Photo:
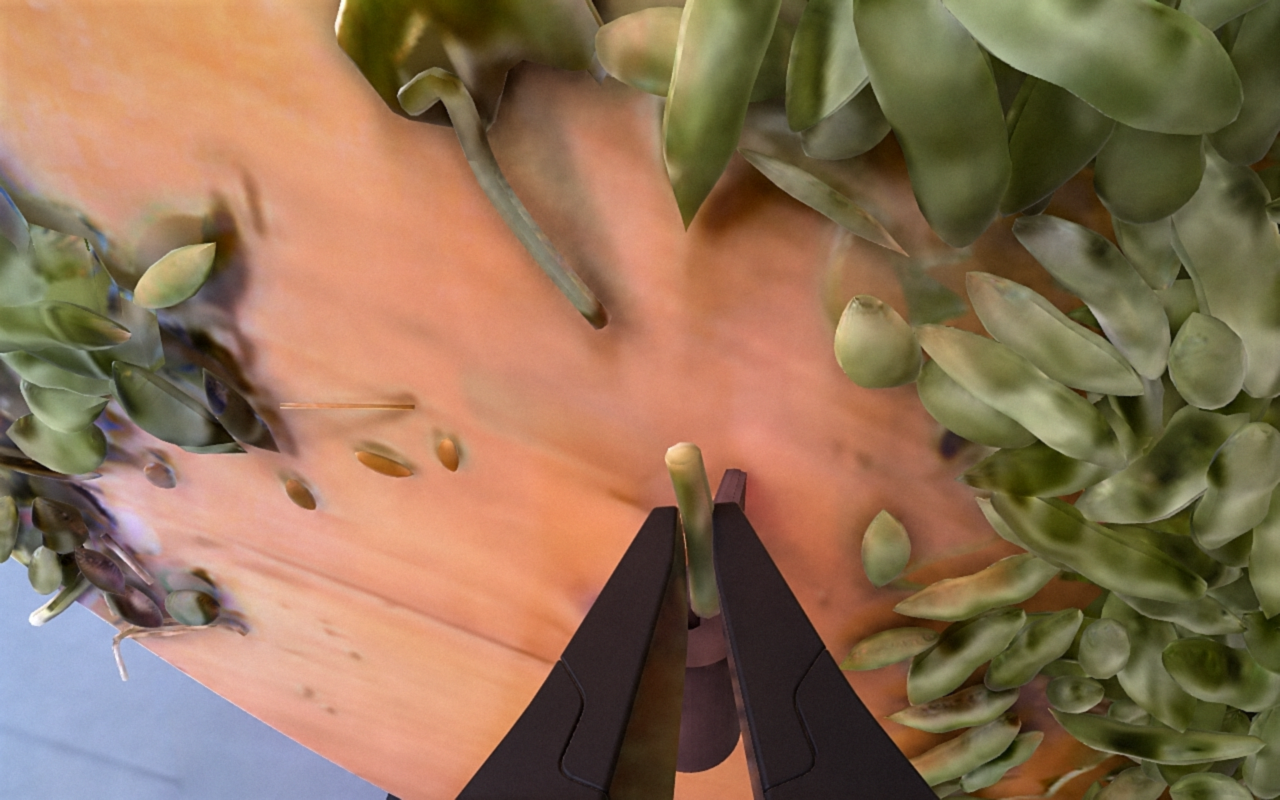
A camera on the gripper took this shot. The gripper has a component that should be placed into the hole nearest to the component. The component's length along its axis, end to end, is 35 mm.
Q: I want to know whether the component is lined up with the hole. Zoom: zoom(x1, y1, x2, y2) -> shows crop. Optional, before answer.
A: zoom(590, 450, 850, 710)
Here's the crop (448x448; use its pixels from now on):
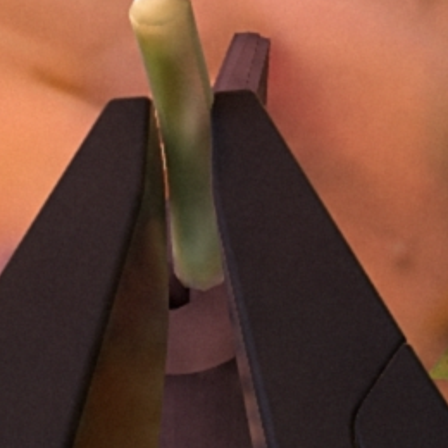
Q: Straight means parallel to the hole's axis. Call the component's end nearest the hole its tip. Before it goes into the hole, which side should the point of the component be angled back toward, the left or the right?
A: It should be angled back toward the left.
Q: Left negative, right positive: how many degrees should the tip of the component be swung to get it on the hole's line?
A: -7°
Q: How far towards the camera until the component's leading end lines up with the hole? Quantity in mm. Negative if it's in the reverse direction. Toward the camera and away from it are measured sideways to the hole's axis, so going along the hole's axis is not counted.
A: -3.3
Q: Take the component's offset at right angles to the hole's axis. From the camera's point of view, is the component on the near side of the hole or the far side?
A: The near side.
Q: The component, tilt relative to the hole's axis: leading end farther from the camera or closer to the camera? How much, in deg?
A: 1 degree farther
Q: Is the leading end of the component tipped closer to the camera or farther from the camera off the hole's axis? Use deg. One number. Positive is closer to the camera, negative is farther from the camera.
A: -1
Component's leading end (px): [201, 270]
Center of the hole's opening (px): [168, 285]
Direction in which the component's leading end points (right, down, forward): [0.15, 0.82, 0.55]
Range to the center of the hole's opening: 13.8 cm
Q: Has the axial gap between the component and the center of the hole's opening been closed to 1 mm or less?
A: No
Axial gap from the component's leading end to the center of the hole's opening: 6.6 mm
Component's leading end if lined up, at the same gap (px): [168, 243]
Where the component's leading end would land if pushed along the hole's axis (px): [200, 312]
